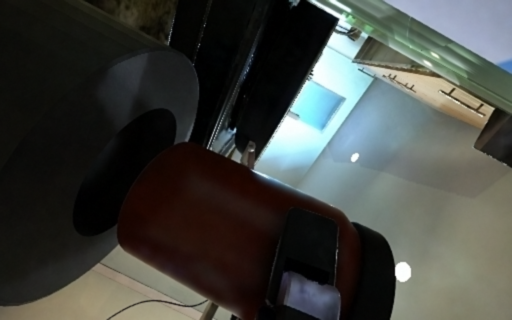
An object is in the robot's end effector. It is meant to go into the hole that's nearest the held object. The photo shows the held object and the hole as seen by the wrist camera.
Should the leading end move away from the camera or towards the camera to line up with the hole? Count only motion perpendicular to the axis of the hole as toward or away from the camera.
towards

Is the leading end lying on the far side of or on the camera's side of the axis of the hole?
far side

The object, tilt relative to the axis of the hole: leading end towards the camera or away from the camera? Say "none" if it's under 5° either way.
away

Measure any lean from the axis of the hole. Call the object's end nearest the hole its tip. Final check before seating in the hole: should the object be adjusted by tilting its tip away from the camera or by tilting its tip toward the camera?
It should be adjusted by tilting its tip 11° toward the camera.

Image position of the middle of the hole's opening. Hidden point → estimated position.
(137, 170)

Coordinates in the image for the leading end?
(164, 192)

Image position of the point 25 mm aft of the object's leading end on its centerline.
(199, 210)

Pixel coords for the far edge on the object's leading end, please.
(182, 201)

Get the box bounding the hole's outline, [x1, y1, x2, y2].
[72, 108, 176, 236]

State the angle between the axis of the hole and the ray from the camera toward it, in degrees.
68

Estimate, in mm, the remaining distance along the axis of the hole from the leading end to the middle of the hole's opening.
13 mm

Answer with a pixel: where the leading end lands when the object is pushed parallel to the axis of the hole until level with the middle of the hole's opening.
(144, 183)

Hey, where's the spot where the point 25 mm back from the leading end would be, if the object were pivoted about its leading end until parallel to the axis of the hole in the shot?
(200, 211)
